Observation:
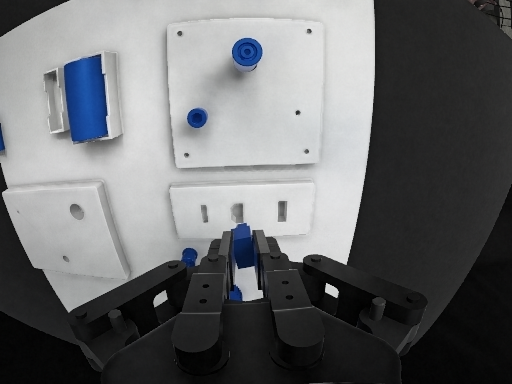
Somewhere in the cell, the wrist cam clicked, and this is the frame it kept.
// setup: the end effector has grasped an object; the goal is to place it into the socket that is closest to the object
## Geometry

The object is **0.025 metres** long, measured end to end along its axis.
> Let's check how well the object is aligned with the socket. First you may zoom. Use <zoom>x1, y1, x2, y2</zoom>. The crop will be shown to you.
<zoom>200, 180, 300, 280</zoom>
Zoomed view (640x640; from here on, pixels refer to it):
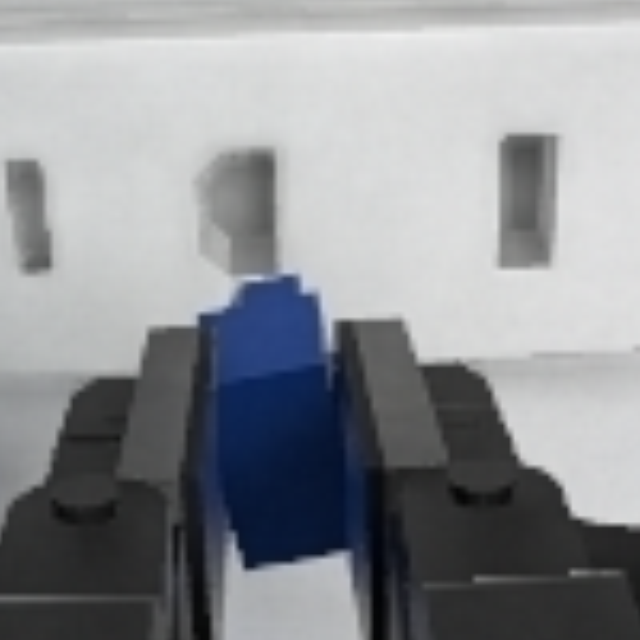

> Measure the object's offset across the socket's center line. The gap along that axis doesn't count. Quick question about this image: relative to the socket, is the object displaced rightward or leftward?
It's displaced rightward.

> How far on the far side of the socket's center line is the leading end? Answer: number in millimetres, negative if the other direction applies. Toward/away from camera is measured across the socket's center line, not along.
-3

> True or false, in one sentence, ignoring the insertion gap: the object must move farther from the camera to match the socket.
True, it must move farther from the camera.

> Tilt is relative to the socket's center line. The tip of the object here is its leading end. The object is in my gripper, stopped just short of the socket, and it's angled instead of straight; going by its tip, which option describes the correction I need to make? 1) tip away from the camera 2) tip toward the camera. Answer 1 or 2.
2

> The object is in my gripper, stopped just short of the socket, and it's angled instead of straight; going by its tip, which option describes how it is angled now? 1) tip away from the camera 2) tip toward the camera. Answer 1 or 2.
1
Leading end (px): (277, 347)
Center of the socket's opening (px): (236, 216)
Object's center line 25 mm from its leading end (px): (282, 469)
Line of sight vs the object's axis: 27°
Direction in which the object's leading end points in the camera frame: [-0.07, -0.30, 0.95]
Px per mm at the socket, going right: 7.8
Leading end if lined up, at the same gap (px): (235, 368)
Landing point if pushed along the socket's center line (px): (272, 198)
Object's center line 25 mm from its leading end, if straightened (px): (282, 494)
